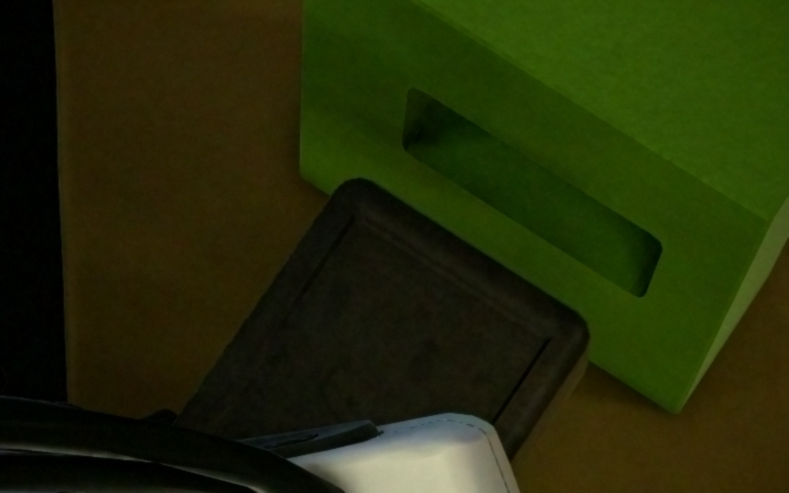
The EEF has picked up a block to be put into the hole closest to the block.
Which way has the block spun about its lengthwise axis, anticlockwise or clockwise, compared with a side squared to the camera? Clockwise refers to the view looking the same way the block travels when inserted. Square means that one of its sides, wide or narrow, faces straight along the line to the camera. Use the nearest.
Anticlockwise
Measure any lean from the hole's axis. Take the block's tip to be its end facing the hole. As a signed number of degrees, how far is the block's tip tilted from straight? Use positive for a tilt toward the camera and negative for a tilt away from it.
+9°
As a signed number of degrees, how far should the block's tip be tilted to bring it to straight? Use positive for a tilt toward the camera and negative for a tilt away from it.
-9°
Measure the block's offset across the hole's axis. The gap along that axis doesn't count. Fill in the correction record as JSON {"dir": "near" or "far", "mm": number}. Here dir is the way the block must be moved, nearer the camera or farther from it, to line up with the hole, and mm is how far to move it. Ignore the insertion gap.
{"dir": "far", "mm": 11.2}
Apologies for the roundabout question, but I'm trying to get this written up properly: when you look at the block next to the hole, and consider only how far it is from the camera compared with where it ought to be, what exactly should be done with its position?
Move it farther from the camera
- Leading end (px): [477, 259]
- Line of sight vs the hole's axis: 70°
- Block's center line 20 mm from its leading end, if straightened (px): [414, 350]
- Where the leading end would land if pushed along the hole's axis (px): [537, 174]
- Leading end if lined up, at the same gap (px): [469, 278]
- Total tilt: 9°
